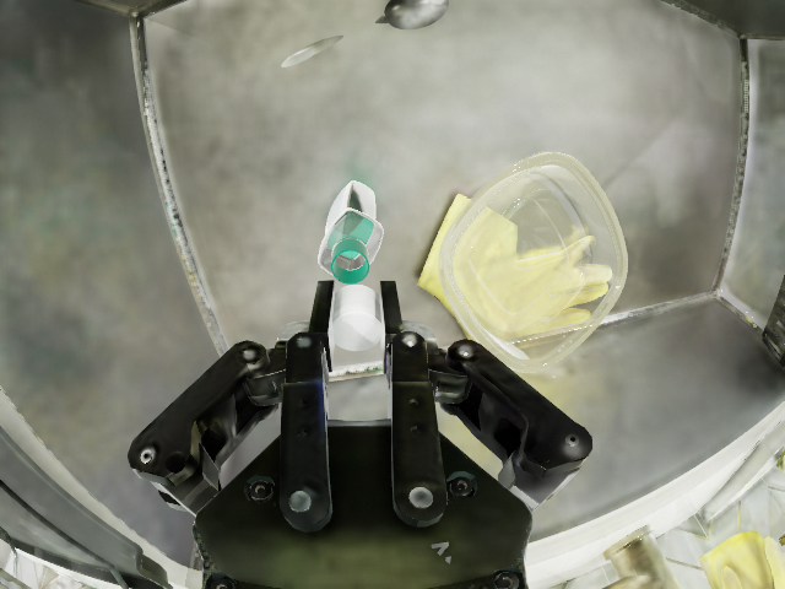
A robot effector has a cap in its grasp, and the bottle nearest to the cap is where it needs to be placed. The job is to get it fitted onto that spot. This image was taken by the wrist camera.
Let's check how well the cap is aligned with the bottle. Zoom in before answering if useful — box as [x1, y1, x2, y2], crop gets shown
[290, 220, 420, 350]
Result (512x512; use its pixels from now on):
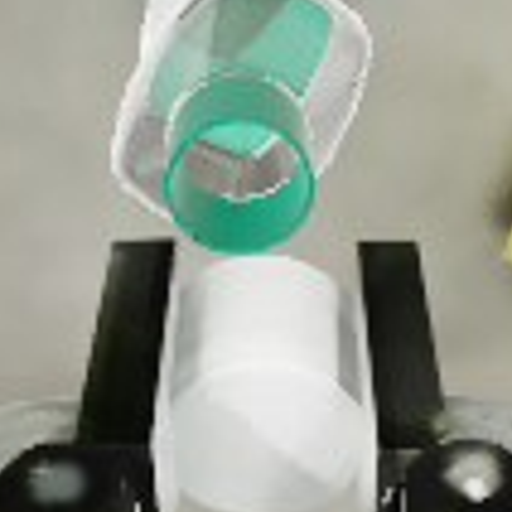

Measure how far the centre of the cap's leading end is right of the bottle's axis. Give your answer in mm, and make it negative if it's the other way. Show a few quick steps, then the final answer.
Leading end at (260, 335), bottle at (239, 187)
Gap along the axis ≈ 31.1 mm
Pushed straight on, it lands at (256, 219)
Its miss has a component of 16.5 px right
Scale that way ≈ 7.44 px/mm
Offset = 16.5 / 7.44 = 2.2 mm
So: 2.2

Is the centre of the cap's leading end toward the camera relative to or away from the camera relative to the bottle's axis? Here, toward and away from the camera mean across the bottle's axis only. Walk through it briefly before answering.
Leading end at (260, 335), bottle at (239, 187)
Gap along the axis ≈ 31.1 mm
Pushed straight on, it lands at (256, 219)
Its miss has a component of 32.2 px away from the camera
Scale that way ≈ 6.77 px/mm
Offset = 32.2 / 6.77 = 4.8 mm
So: Away

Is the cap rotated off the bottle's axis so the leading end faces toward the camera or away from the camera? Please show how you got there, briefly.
If it were straight, the cap would be seen about 30° from end-on
It's seen about 39° from end-on
Its tail end leans 39 - 30 = 9° away from the camera, so its leading end points toward the camera
So: Toward
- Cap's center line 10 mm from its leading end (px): (262, 392)
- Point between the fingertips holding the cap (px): (262, 324)
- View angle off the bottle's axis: 24°
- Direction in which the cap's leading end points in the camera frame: [-0.10, -0.60, 0.79]
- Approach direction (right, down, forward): [-0.11, -0.48, 0.87]
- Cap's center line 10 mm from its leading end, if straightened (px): (262, 381)
